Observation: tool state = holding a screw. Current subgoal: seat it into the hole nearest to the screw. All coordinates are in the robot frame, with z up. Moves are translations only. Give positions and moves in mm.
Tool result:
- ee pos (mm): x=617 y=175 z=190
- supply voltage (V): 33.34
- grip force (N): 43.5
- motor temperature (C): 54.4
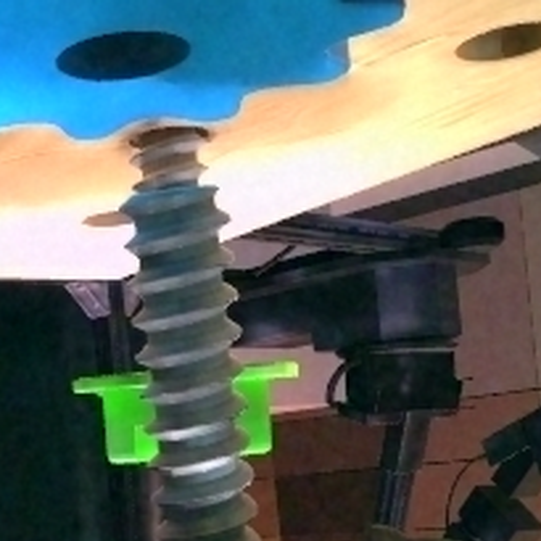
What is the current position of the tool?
x=617 y=175 z=190

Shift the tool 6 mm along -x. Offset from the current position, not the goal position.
x=-6 y=0 z=0
